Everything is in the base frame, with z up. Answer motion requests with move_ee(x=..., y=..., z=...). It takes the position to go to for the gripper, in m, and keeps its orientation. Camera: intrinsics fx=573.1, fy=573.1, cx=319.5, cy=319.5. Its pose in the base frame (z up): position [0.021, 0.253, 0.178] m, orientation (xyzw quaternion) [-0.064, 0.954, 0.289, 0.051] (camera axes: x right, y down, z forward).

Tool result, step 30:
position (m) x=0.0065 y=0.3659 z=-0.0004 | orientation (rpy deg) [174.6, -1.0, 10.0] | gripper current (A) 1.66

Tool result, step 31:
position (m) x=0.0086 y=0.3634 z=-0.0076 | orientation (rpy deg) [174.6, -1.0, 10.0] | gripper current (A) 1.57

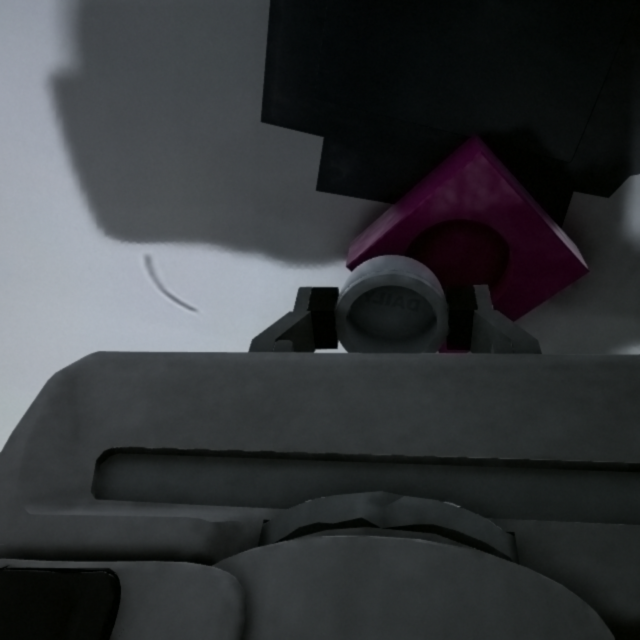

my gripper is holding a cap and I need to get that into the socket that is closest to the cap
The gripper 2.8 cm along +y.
move_ee(x=0.0086, y=0.3914, z=-0.0076)
